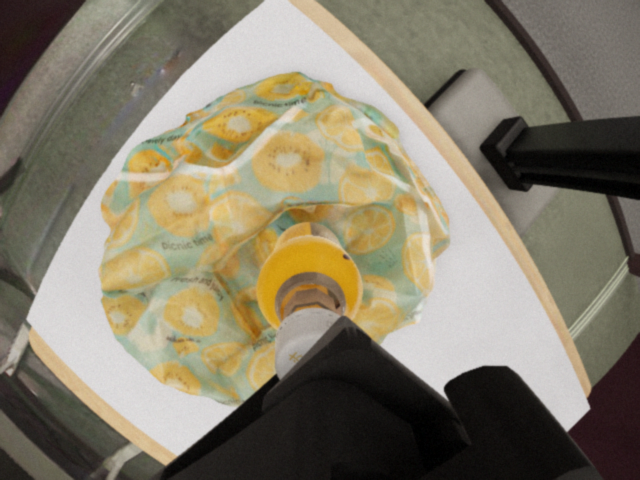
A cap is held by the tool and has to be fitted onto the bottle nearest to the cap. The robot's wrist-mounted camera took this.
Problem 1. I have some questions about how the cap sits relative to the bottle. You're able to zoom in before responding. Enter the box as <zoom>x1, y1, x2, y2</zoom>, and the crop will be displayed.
<zoom>240, 290, 360, 410</zoom>
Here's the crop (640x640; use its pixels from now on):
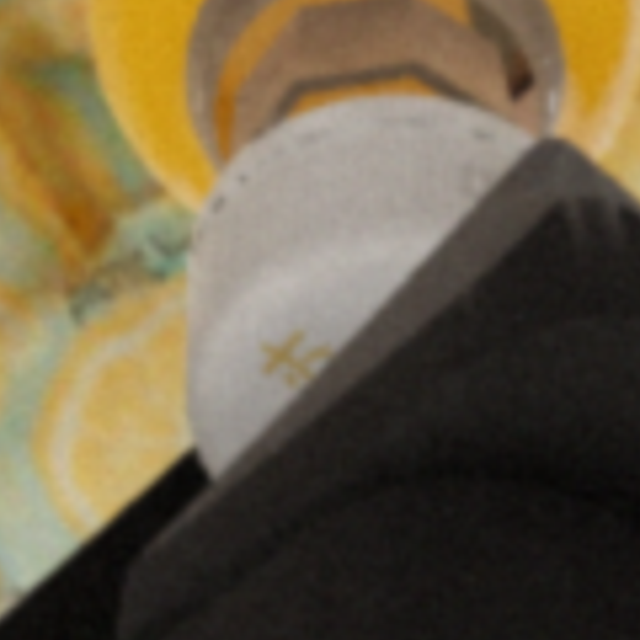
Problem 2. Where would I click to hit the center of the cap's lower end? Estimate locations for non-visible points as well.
(391, 267)
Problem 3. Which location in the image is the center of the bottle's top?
(381, 200)
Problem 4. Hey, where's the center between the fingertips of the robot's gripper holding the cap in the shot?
(445, 336)
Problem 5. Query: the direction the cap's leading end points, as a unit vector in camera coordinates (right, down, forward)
[-0.07, -0.27, 0.96]
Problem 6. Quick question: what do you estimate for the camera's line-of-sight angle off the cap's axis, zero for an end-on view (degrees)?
33.9 deg
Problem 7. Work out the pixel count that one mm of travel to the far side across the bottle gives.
10.5
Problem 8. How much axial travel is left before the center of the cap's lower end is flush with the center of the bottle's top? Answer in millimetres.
10.5 mm
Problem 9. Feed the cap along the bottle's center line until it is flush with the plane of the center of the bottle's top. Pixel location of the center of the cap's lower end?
(387, 203)
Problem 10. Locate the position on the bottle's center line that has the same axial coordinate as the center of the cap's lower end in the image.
(384, 264)
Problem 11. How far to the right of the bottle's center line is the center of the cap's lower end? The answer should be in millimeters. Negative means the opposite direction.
0.5
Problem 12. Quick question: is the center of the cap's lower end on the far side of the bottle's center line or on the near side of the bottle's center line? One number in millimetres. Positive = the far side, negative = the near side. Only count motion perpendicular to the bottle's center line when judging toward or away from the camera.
0.3
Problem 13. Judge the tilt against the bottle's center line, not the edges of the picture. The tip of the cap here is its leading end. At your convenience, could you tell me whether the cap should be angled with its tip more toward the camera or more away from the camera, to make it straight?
Away
